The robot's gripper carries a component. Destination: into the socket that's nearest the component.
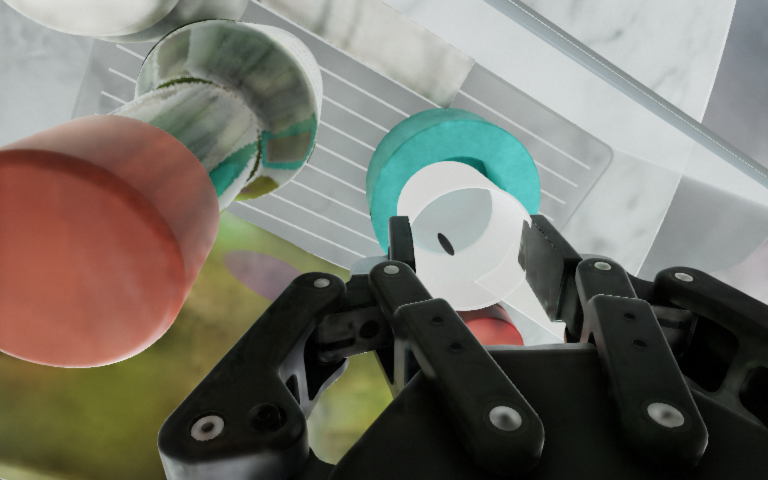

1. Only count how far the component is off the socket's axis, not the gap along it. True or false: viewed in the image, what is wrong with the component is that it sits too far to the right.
False
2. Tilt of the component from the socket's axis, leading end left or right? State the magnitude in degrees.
right, 4.2°
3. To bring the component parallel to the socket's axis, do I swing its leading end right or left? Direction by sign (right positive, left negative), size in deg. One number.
-4.2
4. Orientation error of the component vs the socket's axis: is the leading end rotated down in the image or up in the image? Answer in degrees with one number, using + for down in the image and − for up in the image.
3.8
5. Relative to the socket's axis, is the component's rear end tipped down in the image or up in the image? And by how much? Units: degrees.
up, 3.8°
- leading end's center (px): (445, 209)
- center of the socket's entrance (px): (457, 207)
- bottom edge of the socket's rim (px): (453, 254)
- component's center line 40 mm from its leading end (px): (463, 241)
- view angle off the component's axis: 19.2°
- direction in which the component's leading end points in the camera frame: [-0.03, -0.35, 0.94]
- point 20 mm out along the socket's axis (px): (469, 224)
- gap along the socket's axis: 3.3 mm
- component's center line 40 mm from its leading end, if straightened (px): (470, 247)
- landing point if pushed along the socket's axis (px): (444, 207)
